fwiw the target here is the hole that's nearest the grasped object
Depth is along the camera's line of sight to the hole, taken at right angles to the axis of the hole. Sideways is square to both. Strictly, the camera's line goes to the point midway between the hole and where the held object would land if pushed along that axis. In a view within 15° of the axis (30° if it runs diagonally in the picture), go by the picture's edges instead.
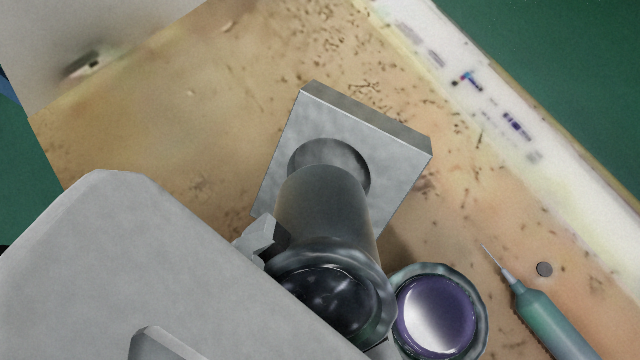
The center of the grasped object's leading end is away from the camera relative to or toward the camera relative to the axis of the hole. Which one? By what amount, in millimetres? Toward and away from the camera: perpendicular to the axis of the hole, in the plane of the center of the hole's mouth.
9.3 mm away
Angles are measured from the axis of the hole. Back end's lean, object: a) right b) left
a
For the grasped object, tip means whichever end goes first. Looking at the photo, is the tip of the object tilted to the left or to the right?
To the left.
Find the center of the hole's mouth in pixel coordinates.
x=327, y=178
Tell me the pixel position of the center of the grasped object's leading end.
x=321, y=202
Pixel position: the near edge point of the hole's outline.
x=344, y=142
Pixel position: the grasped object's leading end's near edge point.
x=337, y=165
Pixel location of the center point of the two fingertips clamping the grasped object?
x=320, y=275
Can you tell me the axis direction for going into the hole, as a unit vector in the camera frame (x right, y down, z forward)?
[0.22, -0.43, 0.88]
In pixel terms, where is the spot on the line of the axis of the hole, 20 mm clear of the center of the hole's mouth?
x=321, y=191
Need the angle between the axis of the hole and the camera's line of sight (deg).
28
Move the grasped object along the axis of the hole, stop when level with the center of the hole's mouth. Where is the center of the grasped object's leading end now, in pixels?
x=326, y=190
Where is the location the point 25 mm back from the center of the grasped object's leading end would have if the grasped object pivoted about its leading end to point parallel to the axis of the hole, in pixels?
x=312, y=221
